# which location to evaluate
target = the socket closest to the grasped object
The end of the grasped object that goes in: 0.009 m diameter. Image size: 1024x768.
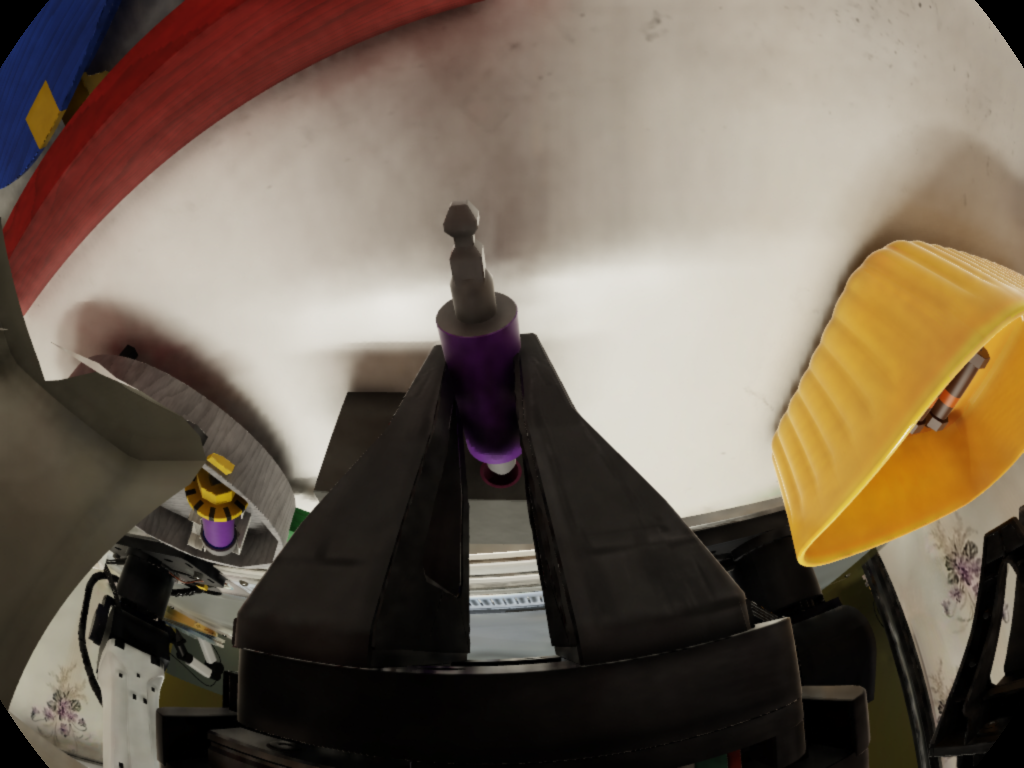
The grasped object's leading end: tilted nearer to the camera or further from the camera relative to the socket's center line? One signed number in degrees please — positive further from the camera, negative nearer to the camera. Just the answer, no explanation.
1
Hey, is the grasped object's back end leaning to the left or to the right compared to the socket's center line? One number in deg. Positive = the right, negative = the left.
-6
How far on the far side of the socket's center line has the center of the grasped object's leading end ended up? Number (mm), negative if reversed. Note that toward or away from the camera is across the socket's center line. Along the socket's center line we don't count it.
-2.7
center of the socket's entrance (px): [500, 470]
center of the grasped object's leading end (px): [502, 466]
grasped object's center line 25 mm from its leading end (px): [493, 413]
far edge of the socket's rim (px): [501, 456]
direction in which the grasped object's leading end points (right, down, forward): [0.08, 0.72, 0.69]
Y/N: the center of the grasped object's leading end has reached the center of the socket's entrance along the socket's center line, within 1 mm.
no
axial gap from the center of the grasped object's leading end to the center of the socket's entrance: 6.0 mm
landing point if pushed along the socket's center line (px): [502, 477]
